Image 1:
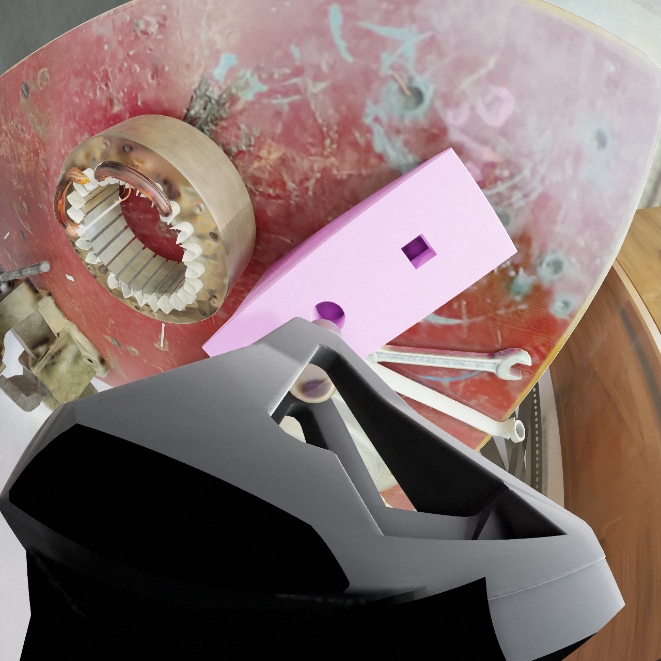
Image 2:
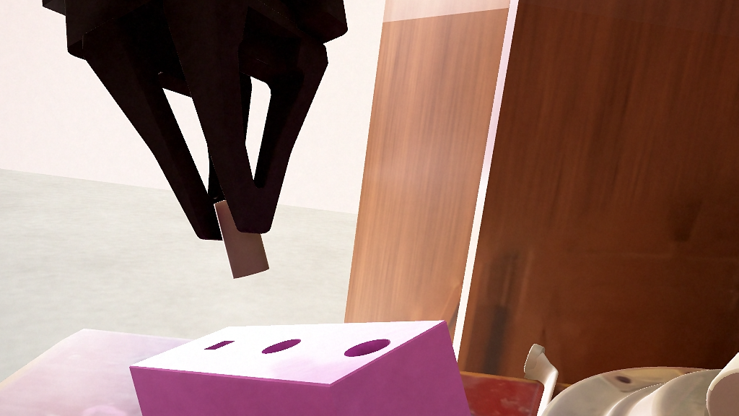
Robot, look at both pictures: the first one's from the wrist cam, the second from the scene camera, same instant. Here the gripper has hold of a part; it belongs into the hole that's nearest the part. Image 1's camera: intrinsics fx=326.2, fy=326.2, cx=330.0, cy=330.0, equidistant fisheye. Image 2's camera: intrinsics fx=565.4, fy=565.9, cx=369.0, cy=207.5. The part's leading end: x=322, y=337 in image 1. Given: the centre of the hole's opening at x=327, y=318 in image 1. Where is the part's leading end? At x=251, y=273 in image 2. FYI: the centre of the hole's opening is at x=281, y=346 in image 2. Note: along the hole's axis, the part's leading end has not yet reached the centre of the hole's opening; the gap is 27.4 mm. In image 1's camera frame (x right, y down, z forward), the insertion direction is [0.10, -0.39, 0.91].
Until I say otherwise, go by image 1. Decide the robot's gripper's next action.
Shift the part 4 mm away from the viewer. Then slide it straight in.
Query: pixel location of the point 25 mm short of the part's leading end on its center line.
x=312, y=378
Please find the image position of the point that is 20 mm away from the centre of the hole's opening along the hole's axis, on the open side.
x=321, y=338
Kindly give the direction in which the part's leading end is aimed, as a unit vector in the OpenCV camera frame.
[0.08, -0.40, 0.91]
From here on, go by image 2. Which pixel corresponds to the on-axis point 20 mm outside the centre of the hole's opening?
x=266, y=291
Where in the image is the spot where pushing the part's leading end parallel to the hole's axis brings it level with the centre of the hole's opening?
x=271, y=348
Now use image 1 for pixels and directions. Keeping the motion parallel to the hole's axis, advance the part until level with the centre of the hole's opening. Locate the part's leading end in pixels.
x=330, y=309
